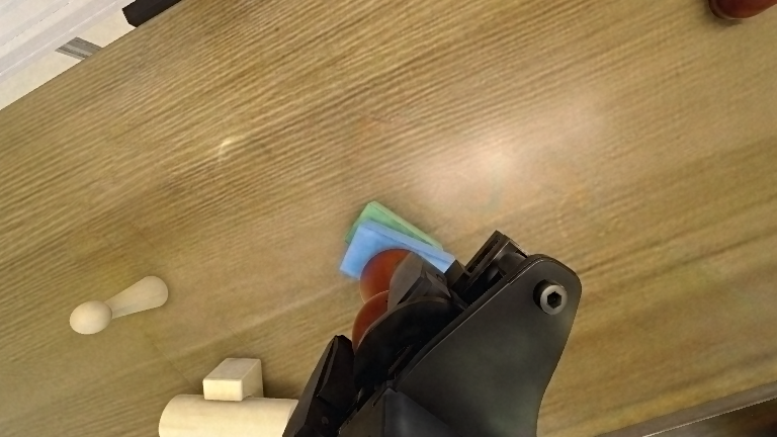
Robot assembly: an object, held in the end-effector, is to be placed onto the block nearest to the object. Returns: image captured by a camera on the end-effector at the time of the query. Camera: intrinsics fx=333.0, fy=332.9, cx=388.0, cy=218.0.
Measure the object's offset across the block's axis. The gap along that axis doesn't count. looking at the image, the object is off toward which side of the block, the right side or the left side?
the right side
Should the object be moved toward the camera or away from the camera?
toward the camera
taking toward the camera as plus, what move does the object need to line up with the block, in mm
+6.2 mm
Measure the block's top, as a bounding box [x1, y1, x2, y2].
[337, 223, 460, 315]
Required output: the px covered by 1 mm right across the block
1.9
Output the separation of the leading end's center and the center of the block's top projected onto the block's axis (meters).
0.0061 m
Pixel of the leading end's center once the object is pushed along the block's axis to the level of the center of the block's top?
(398, 281)
